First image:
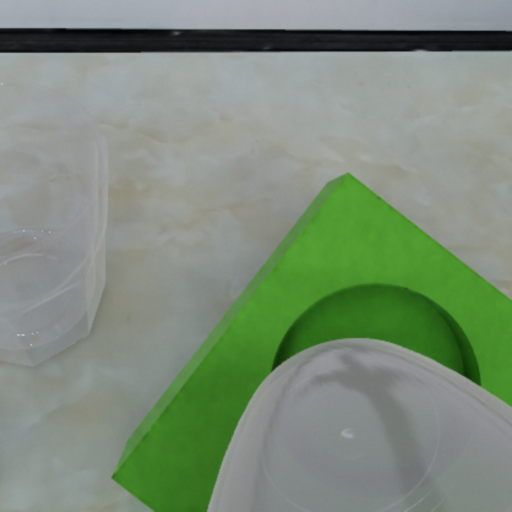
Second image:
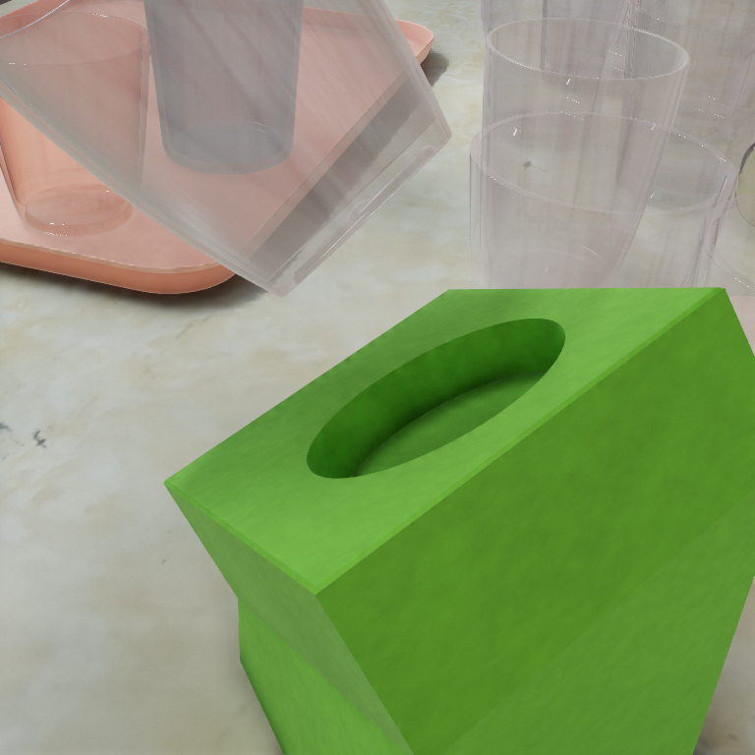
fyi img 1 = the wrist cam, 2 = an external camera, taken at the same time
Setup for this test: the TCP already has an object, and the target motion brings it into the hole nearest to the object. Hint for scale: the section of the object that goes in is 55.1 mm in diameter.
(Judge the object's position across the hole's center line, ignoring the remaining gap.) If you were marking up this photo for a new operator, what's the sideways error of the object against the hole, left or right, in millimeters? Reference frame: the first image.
Left, 14.1 mm
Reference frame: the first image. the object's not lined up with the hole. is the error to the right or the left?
to the left
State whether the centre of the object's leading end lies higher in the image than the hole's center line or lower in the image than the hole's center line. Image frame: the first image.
Lower
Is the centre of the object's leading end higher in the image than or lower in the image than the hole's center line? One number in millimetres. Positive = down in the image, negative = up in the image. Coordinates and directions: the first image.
2.3
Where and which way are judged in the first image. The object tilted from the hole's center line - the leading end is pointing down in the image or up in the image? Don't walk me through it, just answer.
Up
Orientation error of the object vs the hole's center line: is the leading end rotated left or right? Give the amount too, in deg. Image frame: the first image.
Left, 1 degree
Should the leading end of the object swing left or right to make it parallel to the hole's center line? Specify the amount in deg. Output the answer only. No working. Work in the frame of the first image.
Right, 1 degree
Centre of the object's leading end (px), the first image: (349, 437)
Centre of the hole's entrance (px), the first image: (375, 390)
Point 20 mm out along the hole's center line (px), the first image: (395, 409)
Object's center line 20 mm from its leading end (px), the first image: (371, 497)
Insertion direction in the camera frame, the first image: [-0.03, 0.03, 1.00]
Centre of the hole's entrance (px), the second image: (432, 393)
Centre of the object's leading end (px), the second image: (366, 218)
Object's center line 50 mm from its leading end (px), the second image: (192, 31)
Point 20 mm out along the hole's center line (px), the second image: (385, 307)
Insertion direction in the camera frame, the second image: [0.47, 0.84, 0.27]
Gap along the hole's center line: 35.1 mm
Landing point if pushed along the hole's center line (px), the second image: (445, 364)
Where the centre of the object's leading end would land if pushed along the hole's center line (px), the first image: (323, 399)
